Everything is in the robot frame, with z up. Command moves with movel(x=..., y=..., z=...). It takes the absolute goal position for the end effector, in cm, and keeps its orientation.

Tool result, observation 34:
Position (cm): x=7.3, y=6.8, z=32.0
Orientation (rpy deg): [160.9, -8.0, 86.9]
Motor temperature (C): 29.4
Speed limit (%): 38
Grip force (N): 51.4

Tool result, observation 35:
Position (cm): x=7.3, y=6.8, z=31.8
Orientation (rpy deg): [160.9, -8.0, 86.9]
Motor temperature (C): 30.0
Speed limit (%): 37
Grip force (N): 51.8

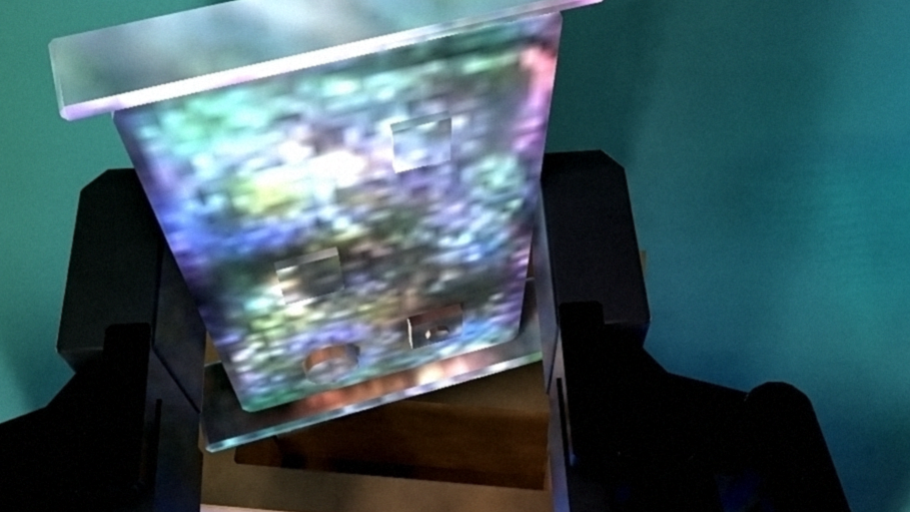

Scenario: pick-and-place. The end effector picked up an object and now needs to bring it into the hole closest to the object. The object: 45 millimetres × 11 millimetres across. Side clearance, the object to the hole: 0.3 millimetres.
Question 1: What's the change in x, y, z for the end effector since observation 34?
x=0.0, y=0.0, z=-0.2
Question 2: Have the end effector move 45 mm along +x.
movel(x=11.8, y=6.8, z=31.8)
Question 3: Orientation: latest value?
[160.9, -8.0, 86.9]
